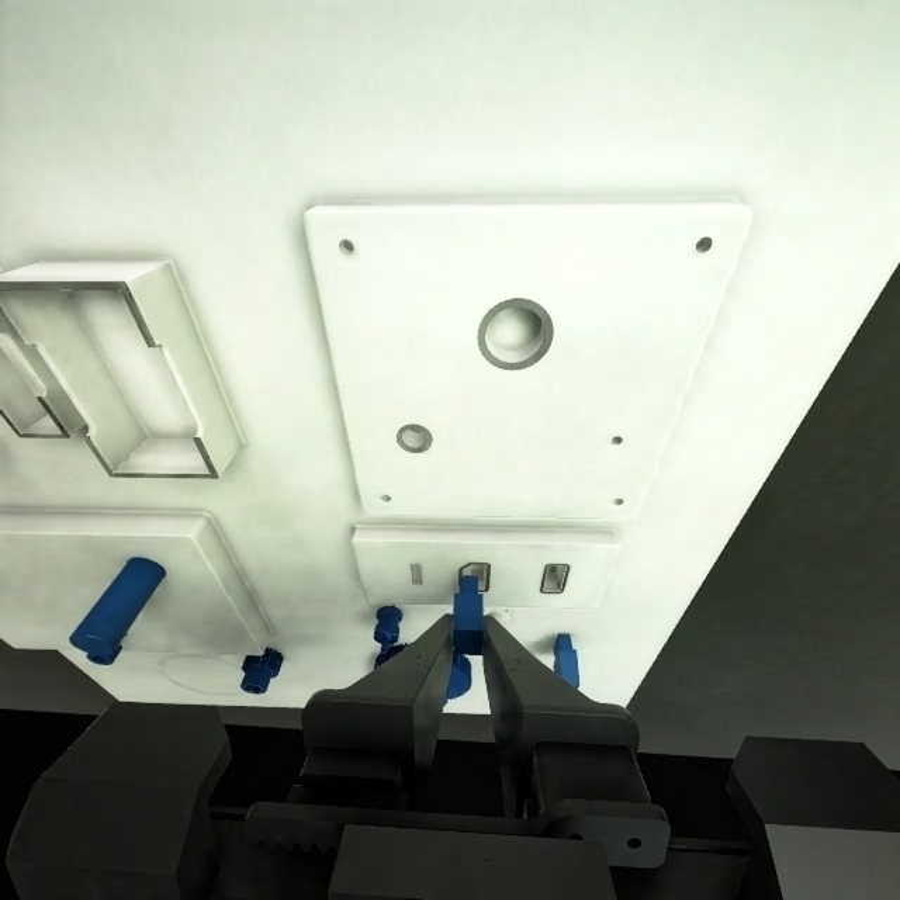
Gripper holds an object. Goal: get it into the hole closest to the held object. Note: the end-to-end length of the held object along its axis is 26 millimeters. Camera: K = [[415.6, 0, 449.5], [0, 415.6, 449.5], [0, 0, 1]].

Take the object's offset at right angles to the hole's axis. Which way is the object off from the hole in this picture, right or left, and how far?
Left, 2 mm
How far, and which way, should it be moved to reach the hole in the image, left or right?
2 mm right
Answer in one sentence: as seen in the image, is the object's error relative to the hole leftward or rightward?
Its error is leftward.
